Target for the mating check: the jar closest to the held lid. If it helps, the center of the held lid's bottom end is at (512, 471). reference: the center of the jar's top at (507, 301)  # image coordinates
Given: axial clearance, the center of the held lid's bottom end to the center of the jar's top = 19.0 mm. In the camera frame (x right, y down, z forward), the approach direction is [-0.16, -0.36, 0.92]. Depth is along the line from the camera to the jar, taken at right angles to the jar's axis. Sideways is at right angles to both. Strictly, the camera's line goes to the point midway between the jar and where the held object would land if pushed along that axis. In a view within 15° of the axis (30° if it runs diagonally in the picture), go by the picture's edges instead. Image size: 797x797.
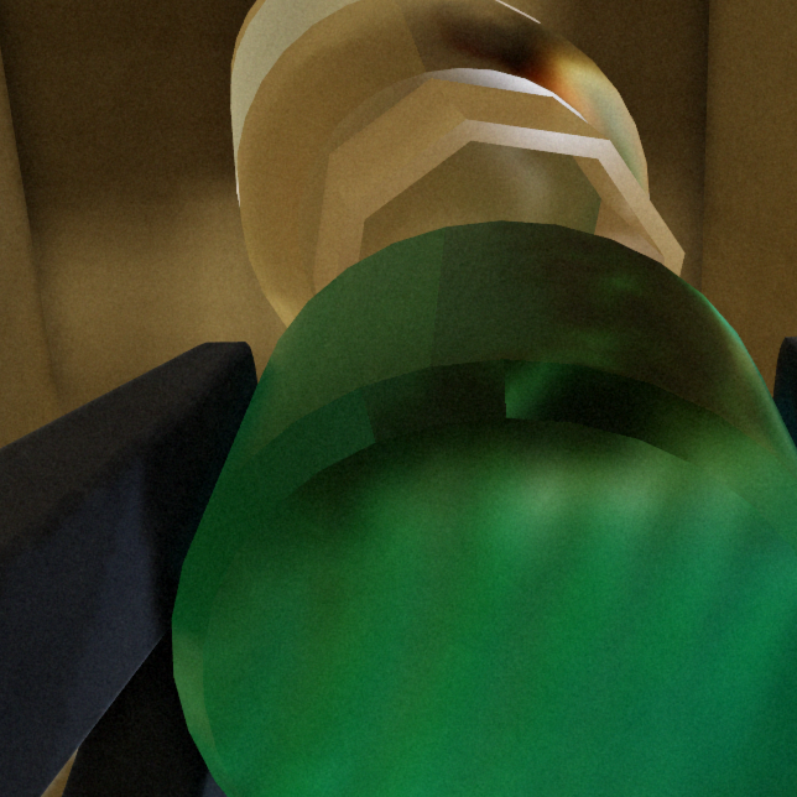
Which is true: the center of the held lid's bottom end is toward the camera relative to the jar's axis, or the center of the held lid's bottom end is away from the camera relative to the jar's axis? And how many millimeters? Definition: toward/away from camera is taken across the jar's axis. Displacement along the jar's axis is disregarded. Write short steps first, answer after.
Leading end at (512, 471), jar at (507, 301)
Gap along the axis ≈ 19.0 mm
Pushed straight on, it lands at (464, 360)
Its miss has a component of 33.0 px away from the camera
Scale that way ≈ 12.79 px/mm
Offset = 33.0 / 12.79 = 2.6 mm
Final answer: 2.6 mm away
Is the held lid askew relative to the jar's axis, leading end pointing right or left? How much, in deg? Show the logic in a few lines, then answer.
Leading end at (512, 471)
20 mm back along its center line: (509, 662)
If it were straight, that would be at (591, 656)
The difference has a component of 75.7 px left
At about 21.49 px/mm, that's 75.7 / 21.49 = 3.5 mm
Its back end leans asin(3.5 / 20) = 10° that way, so its leading end points right
Final answer: 10° right
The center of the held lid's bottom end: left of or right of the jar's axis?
left
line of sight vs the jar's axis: 21°
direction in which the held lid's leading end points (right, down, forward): [0.04, -0.38, 0.93]
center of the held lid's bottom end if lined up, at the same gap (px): (566, 401)
